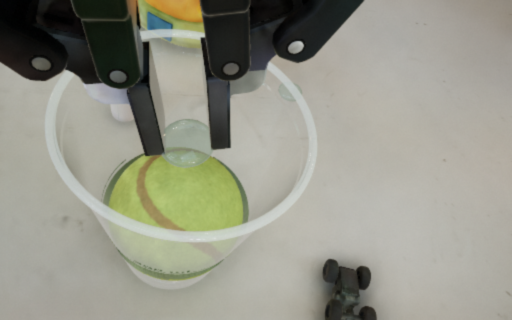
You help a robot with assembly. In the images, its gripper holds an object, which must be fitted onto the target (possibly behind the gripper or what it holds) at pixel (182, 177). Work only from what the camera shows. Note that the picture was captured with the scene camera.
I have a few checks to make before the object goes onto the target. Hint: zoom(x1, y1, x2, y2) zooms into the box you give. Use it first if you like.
zoom(100, 100, 240, 240)
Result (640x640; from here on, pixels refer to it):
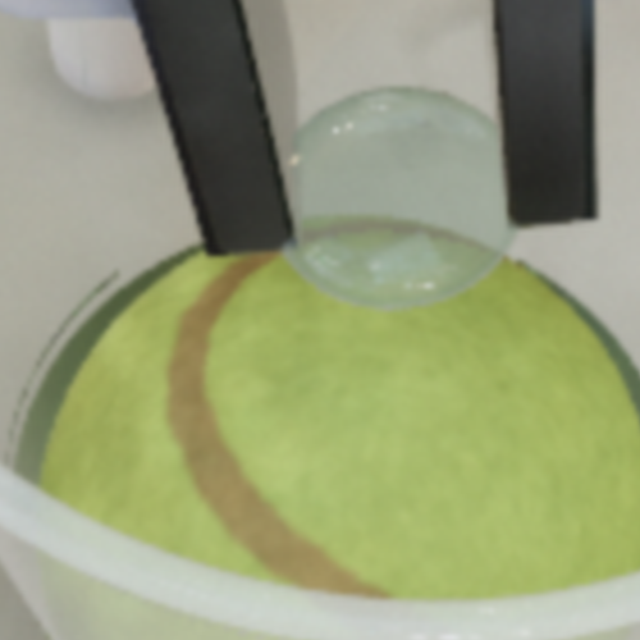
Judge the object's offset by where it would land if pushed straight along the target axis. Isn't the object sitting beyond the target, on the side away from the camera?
No
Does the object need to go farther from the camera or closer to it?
Farther from the camera, by 3.5 mm.
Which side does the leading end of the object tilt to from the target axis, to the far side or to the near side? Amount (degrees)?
Far side, 3.4°
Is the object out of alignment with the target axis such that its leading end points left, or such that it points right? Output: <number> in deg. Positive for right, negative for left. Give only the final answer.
9.7
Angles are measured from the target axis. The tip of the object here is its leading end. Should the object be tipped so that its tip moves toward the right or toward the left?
Its tip should move toward the left.
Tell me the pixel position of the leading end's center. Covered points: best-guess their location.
(401, 215)
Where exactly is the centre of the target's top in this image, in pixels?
(377, 352)
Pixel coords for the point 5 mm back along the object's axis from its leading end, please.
(395, 180)
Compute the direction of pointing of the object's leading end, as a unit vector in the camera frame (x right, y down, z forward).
[-0.05, 0.54, 0.84]
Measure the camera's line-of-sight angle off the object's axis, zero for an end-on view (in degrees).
34.8°
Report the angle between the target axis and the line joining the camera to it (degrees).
32.9°
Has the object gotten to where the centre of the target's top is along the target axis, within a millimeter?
No
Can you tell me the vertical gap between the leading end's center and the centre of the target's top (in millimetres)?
26.5 mm
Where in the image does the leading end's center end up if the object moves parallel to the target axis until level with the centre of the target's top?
(376, 384)
